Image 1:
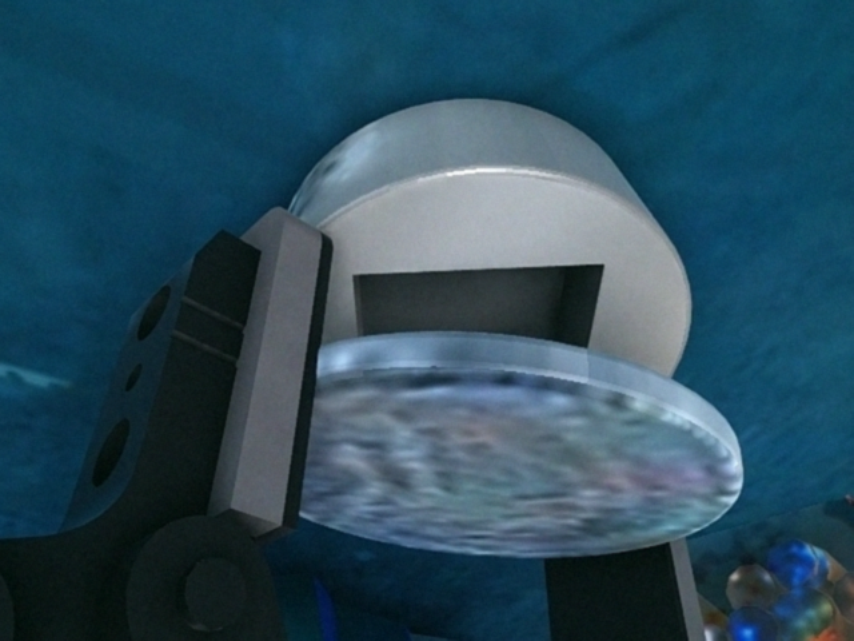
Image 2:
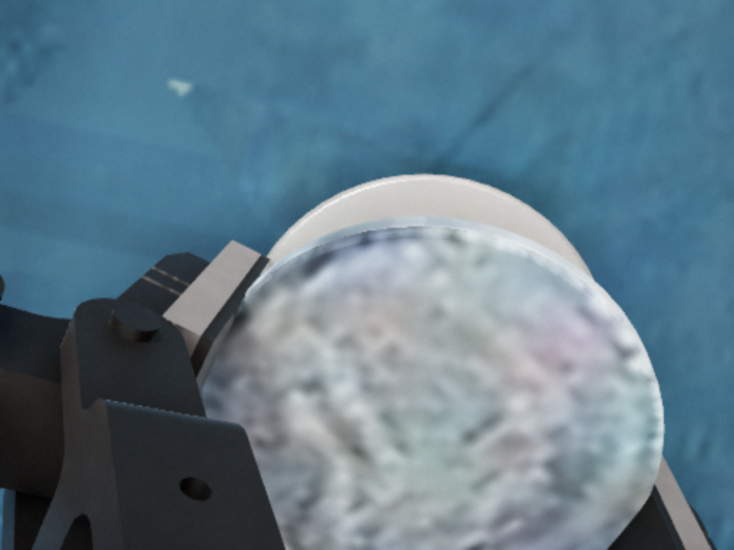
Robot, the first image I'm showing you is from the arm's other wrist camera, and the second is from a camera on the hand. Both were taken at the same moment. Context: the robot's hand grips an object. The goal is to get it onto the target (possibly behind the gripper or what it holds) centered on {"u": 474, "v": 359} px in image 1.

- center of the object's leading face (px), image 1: (475, 455)
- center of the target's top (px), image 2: (421, 365)
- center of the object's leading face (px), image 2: (426, 423)
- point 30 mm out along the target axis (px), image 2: (423, 418)
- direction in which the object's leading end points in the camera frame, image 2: [0.13, -0.41, 0.90]
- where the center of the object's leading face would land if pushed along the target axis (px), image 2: (424, 400)
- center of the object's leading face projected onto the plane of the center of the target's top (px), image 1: (465, 388)
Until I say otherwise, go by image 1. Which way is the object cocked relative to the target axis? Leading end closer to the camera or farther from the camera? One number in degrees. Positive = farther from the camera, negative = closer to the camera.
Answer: -15
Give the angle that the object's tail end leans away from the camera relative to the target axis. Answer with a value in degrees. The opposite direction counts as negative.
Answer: 15
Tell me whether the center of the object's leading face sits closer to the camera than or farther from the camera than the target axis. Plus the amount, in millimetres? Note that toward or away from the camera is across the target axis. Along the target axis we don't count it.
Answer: 5.5 mm farther
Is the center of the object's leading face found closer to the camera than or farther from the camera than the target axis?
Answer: farther
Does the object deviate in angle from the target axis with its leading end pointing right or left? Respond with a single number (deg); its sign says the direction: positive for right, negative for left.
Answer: 12
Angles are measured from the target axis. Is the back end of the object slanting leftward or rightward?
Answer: It slants leftward.
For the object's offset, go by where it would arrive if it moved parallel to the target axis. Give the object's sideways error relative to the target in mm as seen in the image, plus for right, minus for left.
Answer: -1.9 mm
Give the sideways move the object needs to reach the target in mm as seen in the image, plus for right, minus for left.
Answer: +1.9 mm
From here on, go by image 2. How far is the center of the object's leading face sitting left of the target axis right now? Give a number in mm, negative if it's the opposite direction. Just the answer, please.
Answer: -0.6
